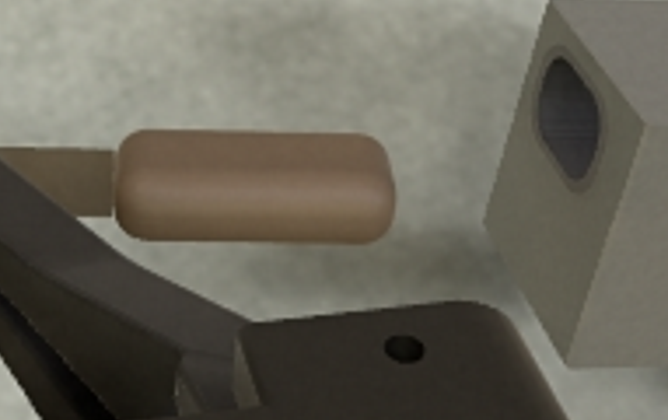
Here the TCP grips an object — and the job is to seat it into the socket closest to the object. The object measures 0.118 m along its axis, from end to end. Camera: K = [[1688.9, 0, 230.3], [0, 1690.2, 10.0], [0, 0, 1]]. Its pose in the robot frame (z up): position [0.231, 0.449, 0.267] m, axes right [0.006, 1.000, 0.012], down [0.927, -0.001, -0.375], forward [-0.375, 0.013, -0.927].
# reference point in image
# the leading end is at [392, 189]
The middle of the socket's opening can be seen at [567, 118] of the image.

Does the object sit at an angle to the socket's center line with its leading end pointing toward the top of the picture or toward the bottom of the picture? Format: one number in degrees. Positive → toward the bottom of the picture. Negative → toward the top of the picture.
1
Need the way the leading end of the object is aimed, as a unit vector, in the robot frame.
[0.01, 1.00, -0.06]
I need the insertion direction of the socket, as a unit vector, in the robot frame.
[-0.08, 0.96, -0.26]
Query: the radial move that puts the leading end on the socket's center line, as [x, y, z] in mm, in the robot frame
[-8.2, -0.1, 2.3]
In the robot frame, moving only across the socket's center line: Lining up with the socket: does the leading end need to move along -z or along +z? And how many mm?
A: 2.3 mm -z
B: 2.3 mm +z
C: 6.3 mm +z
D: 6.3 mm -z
B
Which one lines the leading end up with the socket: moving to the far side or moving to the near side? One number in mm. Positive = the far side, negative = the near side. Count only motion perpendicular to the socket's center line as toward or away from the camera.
0.3
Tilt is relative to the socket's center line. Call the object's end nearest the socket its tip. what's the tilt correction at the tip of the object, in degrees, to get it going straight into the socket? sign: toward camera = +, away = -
-13°
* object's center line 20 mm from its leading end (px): [224, 185]
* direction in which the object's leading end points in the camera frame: [1.00, 0.03, 0.06]
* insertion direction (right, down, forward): [0.96, 0.02, 0.28]
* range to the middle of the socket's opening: 21.2 cm
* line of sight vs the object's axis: 81°
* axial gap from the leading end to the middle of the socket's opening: 23.2 mm
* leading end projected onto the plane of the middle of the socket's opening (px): [569, 188]
